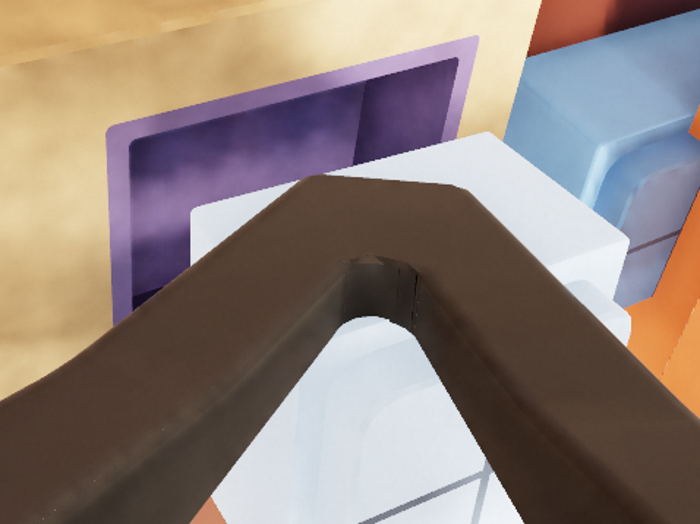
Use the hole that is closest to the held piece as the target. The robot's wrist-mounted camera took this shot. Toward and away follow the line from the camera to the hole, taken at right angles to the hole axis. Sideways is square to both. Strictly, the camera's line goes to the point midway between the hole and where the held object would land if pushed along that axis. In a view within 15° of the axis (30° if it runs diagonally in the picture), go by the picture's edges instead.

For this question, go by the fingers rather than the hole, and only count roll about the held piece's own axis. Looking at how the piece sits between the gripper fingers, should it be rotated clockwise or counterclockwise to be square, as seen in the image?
Counterclockwise
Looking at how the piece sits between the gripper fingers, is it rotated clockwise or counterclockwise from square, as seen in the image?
Clockwise
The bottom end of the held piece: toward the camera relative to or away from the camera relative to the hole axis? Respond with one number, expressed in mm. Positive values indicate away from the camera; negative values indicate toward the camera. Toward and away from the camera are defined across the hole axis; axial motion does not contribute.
1.8
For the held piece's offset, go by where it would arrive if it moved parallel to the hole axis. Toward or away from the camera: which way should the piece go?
Toward the camera
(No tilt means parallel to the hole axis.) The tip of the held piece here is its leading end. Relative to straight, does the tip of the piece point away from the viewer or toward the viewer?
away
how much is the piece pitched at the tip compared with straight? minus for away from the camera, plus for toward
-6°
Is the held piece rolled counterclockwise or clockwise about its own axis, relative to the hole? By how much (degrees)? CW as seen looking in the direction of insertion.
1° clockwise
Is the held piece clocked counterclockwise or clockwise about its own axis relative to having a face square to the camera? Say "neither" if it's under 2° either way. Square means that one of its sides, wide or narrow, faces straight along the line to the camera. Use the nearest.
clockwise
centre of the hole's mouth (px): [290, 236]
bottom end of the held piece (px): [336, 301]
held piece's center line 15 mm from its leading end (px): [423, 401]
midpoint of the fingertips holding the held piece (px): [371, 341]
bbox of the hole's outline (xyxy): [128, 55, 460, 402]
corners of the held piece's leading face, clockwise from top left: [189, 207], [490, 129], [445, 371], [190, 465]
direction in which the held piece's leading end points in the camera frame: [-0.47, -0.52, 0.71]
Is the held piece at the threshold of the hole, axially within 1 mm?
no
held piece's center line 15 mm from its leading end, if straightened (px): [423, 412]
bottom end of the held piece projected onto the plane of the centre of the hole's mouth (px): [294, 247]
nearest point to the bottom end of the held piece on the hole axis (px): [333, 291]
